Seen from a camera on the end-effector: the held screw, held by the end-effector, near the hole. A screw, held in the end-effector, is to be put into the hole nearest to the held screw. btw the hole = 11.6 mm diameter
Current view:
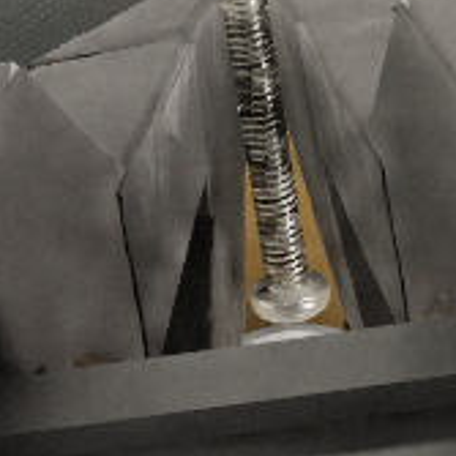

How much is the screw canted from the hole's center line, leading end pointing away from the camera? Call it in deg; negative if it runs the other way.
-5
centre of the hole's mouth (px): [294, 366]
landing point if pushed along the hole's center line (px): [294, 331]
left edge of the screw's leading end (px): [254, 319]
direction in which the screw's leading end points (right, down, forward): [0.16, 0.98, 0.15]
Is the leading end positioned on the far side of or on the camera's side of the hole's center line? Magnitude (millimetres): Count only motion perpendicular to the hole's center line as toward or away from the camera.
far side, 5.6 mm
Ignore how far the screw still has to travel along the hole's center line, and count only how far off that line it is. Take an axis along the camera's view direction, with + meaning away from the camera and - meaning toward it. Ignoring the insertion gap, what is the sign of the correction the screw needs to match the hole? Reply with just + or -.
-
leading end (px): [293, 313]
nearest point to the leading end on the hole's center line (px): [293, 348]
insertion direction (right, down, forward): [0.08, 0.97, 0.24]
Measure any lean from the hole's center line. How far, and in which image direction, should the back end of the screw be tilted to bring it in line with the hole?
4° to the right
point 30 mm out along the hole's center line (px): [269, 32]
